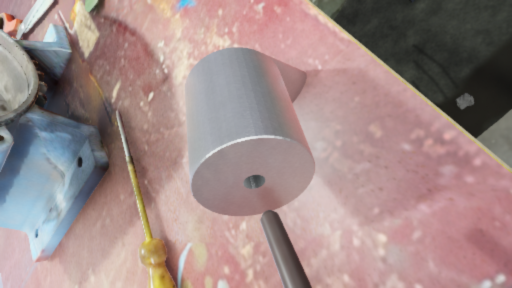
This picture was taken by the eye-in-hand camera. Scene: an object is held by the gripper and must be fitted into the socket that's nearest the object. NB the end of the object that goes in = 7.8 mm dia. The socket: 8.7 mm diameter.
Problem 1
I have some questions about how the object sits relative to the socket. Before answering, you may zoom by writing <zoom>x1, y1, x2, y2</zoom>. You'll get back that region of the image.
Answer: <zoom>150, 88, 350, 288</zoom>
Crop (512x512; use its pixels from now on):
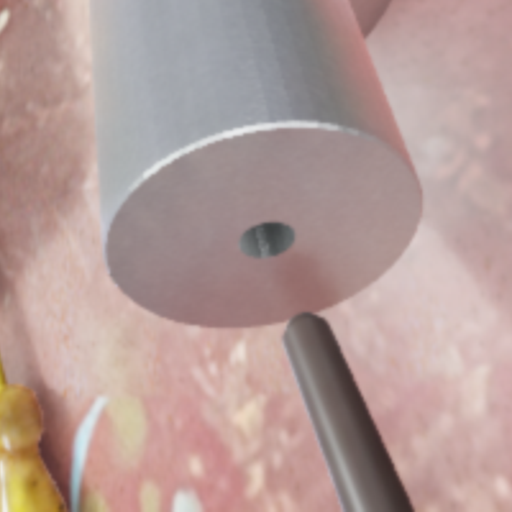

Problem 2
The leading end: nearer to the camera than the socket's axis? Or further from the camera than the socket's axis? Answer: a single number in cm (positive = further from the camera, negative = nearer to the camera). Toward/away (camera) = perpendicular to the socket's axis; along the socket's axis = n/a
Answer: -0.47

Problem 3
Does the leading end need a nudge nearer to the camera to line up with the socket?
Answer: No

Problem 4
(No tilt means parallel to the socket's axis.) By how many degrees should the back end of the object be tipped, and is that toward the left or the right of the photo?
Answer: 7.5°, toward the left.

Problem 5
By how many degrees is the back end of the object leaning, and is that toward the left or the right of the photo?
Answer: 7.5°, toward the right.
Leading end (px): (301, 321)
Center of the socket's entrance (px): (267, 240)
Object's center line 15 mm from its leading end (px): (340, 419)
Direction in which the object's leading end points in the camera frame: [-0.30, -0.65, 0.69]

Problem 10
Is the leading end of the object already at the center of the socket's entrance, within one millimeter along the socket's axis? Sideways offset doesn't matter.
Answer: No
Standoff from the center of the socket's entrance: 1.78 cm
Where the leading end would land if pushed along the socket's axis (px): (277, 218)
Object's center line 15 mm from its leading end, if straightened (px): (325, 426)
